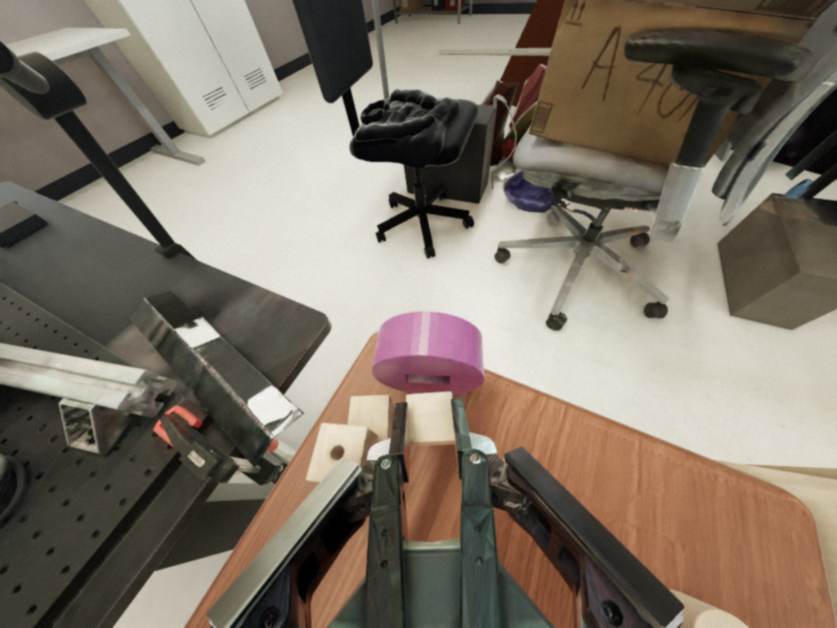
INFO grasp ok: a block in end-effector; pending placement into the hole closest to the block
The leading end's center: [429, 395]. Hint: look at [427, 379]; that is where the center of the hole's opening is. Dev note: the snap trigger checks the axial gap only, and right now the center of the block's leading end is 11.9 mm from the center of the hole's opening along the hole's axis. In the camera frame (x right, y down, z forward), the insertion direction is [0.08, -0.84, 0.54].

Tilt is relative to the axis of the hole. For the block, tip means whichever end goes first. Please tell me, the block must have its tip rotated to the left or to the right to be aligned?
To the right.

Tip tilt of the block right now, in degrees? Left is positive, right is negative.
+7°
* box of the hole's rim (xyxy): [403, 374, 449, 384]
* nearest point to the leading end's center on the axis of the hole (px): [425, 396]
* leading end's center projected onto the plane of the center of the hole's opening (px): [430, 378]
